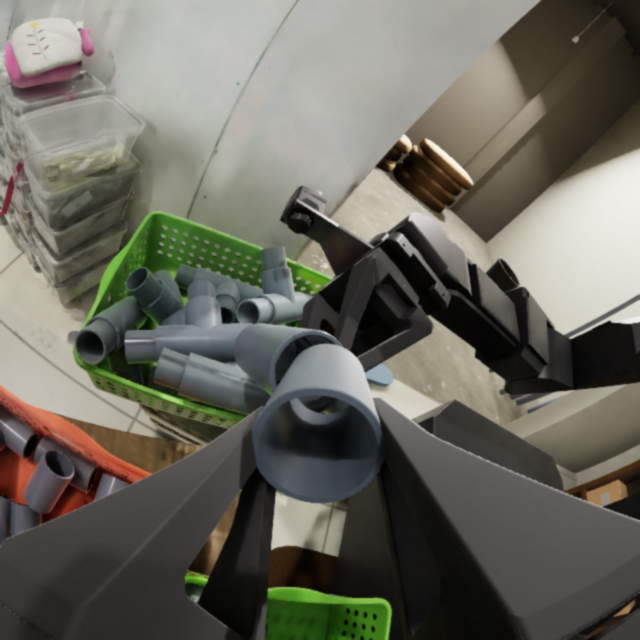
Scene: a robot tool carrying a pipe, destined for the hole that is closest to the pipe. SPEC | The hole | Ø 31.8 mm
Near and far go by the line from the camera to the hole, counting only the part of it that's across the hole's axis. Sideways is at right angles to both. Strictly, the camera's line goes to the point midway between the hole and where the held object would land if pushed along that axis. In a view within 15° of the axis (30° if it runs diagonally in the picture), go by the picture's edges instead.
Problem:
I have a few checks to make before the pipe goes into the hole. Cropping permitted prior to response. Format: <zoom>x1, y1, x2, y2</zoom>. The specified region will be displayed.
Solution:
<zoom>190, 180, 550, 540</zoom>
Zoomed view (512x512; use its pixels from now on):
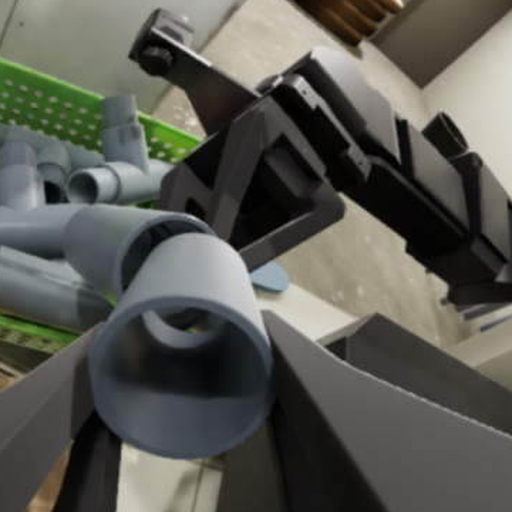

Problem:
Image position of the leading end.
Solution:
(194, 287)

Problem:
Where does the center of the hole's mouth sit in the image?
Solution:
(173, 275)

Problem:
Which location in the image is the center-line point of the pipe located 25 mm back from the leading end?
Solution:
(189, 318)

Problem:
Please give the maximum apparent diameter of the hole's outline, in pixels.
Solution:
107

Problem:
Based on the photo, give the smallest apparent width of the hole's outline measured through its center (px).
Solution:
97

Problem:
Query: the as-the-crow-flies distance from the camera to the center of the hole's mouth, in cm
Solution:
13.8 cm

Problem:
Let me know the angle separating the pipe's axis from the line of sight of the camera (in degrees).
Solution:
16

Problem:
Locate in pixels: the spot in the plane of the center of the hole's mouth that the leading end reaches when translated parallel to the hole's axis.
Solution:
(172, 277)

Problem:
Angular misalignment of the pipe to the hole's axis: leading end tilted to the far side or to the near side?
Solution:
Far side

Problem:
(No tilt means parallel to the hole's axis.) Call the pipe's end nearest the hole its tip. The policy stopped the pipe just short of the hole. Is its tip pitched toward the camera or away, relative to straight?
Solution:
Its tip is pitched away from the camera.

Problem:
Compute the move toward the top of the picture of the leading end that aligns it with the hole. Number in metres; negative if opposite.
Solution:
0.0008

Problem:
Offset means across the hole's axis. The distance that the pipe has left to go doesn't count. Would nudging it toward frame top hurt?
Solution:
No

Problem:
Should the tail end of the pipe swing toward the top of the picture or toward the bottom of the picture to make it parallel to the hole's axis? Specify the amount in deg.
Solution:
15° up

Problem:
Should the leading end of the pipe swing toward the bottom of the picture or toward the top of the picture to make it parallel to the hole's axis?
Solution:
Down
